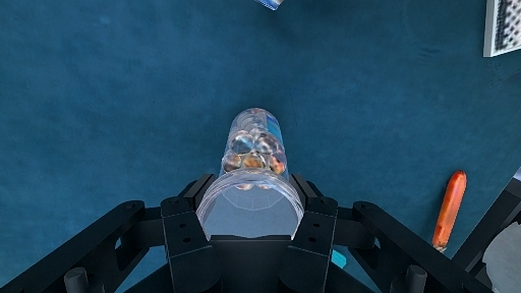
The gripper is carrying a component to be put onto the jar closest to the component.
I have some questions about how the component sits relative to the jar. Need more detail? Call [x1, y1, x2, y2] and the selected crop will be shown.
[170, 100, 340, 270]
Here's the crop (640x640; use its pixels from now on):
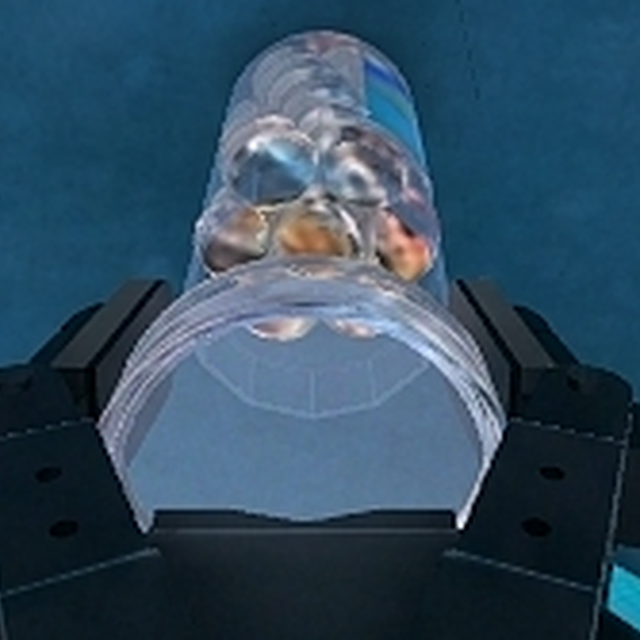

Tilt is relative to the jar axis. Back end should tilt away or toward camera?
away

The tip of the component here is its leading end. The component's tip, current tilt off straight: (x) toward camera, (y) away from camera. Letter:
y

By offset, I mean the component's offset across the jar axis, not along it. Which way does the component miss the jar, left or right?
left

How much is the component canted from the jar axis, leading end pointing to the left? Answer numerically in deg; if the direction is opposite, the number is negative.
0

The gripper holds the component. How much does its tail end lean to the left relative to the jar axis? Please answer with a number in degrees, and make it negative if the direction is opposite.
0
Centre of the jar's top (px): [317, 307]
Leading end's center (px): [307, 434]
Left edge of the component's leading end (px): [113, 441]
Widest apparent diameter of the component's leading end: 383 px
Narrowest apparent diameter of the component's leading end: 343 px
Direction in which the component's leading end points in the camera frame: [-0.05, -0.23, 0.97]
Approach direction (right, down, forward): [-0.04, -0.37, 0.93]
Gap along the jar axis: 34.2 mm
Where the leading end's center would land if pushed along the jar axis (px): [305, 311]
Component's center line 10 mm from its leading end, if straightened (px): [307, 483]
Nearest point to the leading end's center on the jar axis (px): [321, 430]
